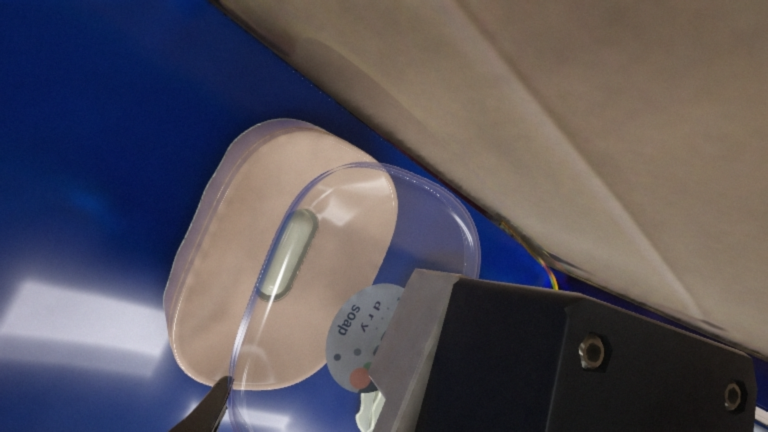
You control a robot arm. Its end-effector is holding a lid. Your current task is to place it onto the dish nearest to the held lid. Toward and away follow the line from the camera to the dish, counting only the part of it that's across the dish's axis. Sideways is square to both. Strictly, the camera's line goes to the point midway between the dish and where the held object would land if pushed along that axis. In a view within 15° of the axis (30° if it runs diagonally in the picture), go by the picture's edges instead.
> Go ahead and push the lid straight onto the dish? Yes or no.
No. Swing the lid's tail end 2.8° to the right and 23.1° away from the viewer, pivoting on its leading end. Shift the lid 8.8 mm to the left and 22.2 mm toward the viewer. Then push it straight on.
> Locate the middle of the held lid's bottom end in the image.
[358, 310]
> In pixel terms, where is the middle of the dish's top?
[298, 270]
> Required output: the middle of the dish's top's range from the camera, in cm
17.3 cm
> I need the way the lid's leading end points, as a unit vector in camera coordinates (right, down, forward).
[-0.26, 0.01, 0.97]
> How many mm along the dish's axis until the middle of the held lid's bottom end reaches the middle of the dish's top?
25.0 mm
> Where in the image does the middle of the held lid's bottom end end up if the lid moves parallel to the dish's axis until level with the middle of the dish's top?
[336, 286]
